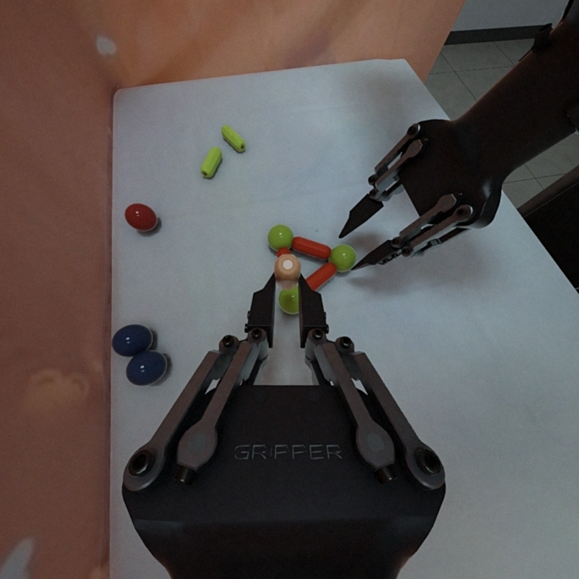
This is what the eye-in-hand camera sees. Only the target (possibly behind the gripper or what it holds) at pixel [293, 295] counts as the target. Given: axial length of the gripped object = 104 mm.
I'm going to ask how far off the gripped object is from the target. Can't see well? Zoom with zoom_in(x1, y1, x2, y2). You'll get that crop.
zoom_in(220, 240, 320, 340)
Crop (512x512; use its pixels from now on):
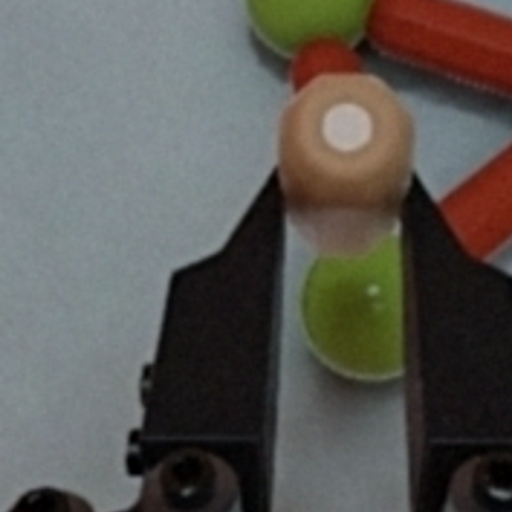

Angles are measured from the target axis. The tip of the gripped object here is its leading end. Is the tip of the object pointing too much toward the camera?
No

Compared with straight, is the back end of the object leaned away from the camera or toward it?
Toward the camera

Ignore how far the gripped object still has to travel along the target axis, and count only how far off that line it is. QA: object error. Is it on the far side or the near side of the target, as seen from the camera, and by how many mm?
Far side, 2 mm

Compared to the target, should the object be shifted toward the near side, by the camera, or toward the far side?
Toward the near side, 2 mm.
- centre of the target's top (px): (376, 283)
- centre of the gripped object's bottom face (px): (342, 240)
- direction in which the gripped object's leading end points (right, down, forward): [-0.02, 0.17, 0.99]
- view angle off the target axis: 16.7°
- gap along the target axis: 18 mm
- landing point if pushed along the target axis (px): (340, 268)
